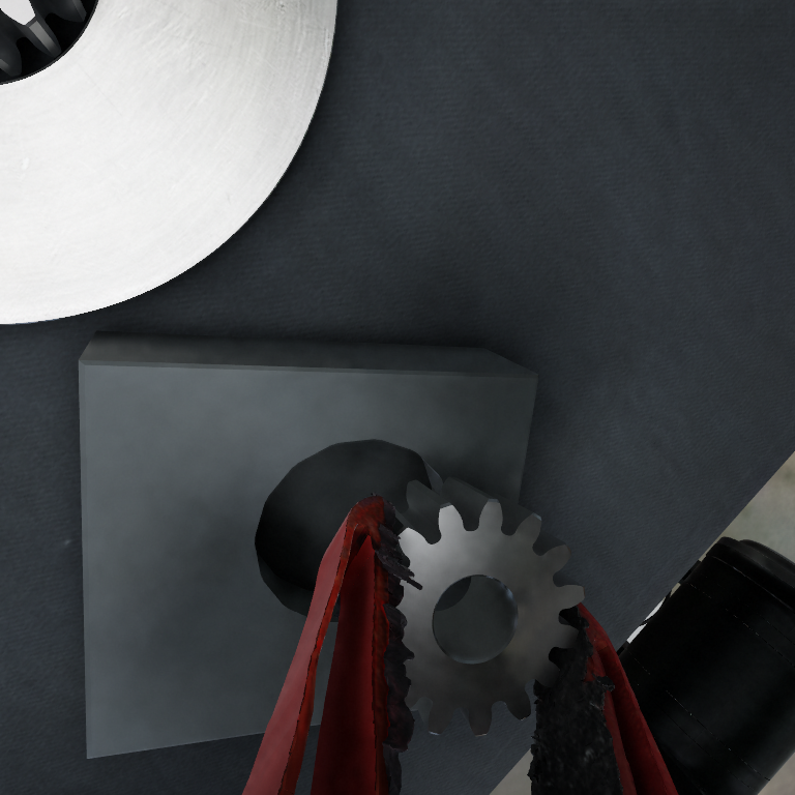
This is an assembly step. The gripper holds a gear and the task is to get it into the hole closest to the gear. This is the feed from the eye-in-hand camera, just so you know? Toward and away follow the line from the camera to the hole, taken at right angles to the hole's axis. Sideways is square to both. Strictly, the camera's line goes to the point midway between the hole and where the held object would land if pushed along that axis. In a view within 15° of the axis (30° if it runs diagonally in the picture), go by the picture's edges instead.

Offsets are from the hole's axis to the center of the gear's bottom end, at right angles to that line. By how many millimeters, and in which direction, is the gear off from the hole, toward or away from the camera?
12.9 mm away from the camera
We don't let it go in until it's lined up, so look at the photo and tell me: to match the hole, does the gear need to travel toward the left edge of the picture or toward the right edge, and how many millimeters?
Toward the left edge, 9.9 mm
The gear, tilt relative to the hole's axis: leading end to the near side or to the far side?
far side
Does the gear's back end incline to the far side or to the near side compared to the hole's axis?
near side
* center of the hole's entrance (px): (357, 534)
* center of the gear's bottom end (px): (437, 575)
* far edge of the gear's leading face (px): (486, 654)
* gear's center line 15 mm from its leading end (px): (458, 599)
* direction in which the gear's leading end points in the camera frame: [-0.21, -0.04, 0.98]
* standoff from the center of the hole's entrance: 10.2 mm
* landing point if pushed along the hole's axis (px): (421, 551)
